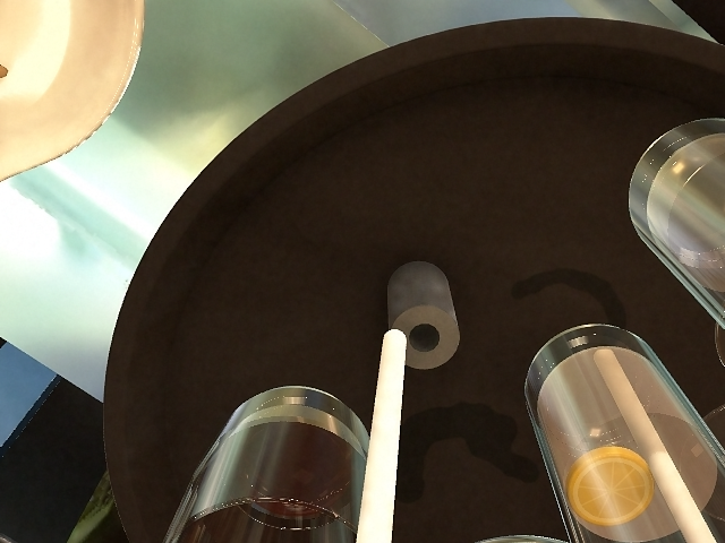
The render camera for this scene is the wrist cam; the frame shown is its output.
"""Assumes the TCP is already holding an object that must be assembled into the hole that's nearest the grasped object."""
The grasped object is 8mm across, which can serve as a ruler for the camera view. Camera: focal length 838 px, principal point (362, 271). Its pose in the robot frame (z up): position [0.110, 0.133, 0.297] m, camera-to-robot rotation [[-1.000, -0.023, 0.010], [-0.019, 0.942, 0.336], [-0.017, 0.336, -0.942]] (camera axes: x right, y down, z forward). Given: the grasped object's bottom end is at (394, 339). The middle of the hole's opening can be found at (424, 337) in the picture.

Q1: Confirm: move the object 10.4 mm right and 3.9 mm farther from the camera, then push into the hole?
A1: No. Tilt the object's back end 4 degrees right, pivoting on its leading end. Then make that move, and guide it straight in.
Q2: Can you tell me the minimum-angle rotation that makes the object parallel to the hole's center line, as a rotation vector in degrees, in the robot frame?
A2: [2, -4, 0]
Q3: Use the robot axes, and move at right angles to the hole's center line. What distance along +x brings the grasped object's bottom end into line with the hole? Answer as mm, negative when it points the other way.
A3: -10.8
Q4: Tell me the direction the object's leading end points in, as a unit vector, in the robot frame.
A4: [-0.06, -0.03, -1.00]
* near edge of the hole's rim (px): (423, 323)
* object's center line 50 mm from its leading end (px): (386, 415)
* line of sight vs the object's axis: 26 degrees
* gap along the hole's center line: 8.2 mm
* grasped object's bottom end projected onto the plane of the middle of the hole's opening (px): (394, 330)
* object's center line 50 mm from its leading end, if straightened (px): (398, 410)
